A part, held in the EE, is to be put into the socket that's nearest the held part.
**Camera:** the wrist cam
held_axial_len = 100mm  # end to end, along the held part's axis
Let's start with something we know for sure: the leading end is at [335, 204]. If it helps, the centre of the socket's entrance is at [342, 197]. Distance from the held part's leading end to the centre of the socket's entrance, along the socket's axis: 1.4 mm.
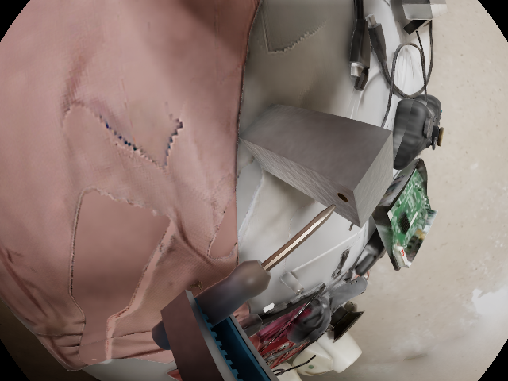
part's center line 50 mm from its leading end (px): [237, 288]
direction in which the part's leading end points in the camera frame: [0.75, -0.66, 0.02]
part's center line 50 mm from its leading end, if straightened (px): [248, 301]
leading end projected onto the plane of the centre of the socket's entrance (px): [337, 202]
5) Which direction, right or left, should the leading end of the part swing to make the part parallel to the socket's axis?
left
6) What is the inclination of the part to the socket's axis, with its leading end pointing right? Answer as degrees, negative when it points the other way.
8
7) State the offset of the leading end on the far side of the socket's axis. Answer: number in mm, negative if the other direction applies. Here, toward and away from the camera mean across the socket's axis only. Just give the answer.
8.1
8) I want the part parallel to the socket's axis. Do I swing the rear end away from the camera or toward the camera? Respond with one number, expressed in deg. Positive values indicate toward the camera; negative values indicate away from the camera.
1
